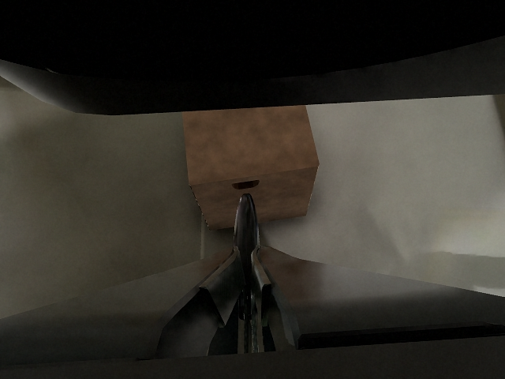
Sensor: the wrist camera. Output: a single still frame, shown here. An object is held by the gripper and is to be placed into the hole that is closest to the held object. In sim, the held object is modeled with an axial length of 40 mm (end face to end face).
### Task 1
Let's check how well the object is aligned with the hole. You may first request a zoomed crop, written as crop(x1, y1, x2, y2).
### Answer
crop(150, 130, 320, 300)
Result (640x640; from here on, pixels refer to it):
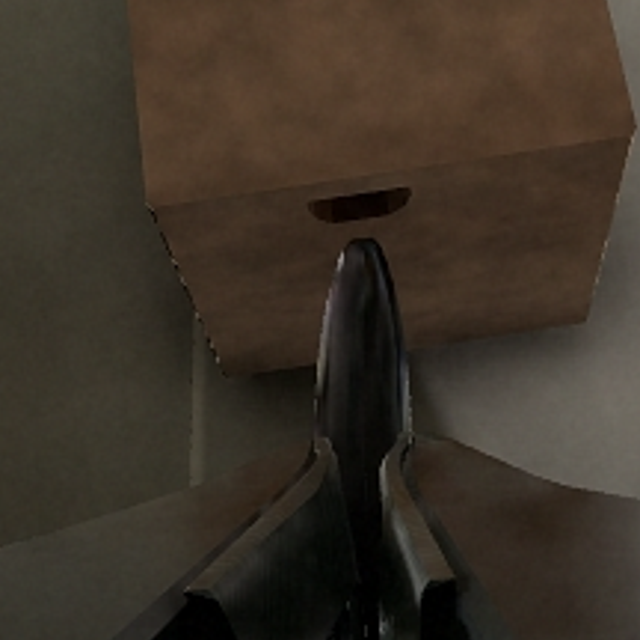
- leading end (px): [364, 251]
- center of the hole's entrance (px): [360, 206]
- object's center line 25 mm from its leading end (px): [363, 523]
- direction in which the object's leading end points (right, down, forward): [-0.01, -0.79, 0.61]
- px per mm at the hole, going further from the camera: 4.8
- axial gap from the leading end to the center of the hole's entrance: 3 mm
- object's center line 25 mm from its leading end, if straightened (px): [409, 546]
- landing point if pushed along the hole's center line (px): [359, 222]
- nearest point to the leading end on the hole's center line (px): [364, 236]
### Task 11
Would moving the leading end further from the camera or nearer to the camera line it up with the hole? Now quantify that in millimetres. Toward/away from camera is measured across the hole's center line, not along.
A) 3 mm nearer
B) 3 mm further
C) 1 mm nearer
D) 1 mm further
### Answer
A
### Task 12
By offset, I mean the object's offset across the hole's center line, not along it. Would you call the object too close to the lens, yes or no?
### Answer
No
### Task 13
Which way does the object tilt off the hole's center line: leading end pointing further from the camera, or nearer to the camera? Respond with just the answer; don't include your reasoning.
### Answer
further
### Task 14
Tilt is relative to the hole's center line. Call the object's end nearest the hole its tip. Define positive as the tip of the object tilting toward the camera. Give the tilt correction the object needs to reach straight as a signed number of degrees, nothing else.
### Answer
15
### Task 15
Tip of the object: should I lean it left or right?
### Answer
Left.
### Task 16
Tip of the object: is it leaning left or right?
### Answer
Right.
